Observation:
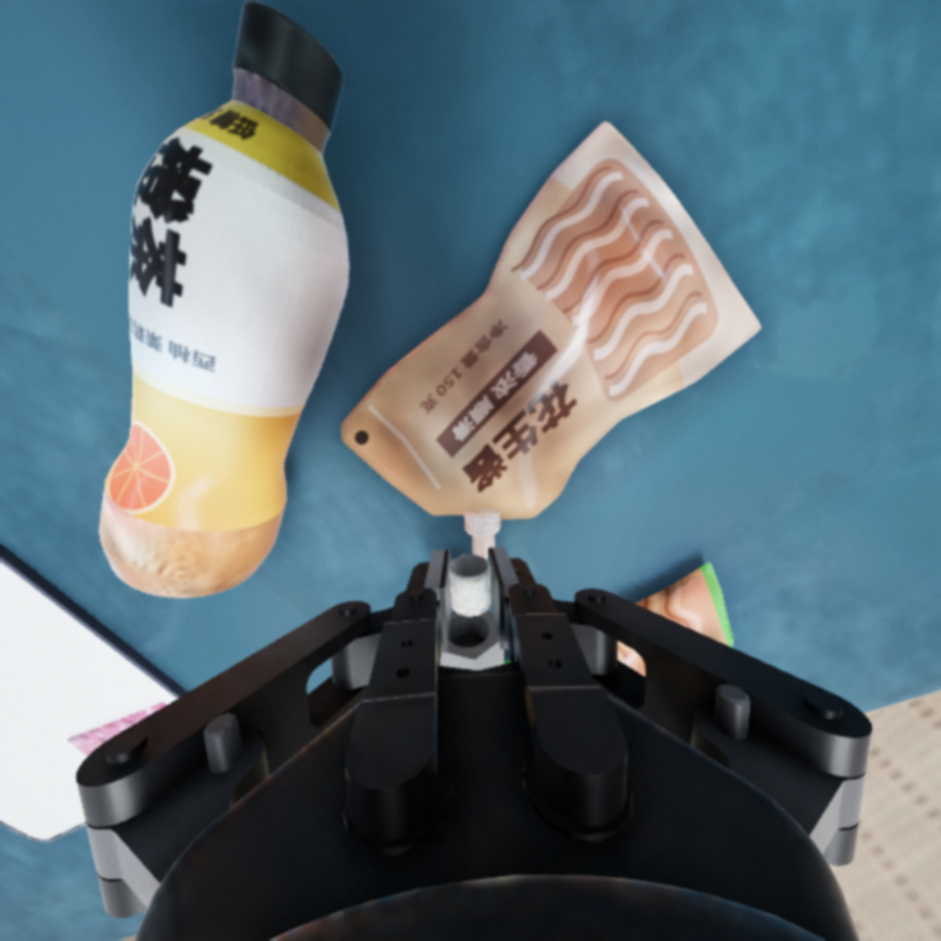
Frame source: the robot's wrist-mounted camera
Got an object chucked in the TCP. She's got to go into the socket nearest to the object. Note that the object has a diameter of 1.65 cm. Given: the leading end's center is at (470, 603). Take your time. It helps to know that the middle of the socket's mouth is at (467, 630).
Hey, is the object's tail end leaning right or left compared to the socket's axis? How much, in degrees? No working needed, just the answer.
Right, 1°
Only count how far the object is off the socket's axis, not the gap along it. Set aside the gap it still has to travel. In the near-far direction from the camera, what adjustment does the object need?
Move it farther from the camera.
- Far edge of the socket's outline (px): (466, 614)
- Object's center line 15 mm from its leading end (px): (469, 573)
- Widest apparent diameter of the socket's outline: 43 px
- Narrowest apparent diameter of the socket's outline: 33 px
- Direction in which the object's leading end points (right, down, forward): [0.03, 0.92, 0.40]
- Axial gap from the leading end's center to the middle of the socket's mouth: 18.7 mm
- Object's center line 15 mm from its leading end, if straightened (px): (469, 573)
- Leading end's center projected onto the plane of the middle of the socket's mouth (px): (472, 638)
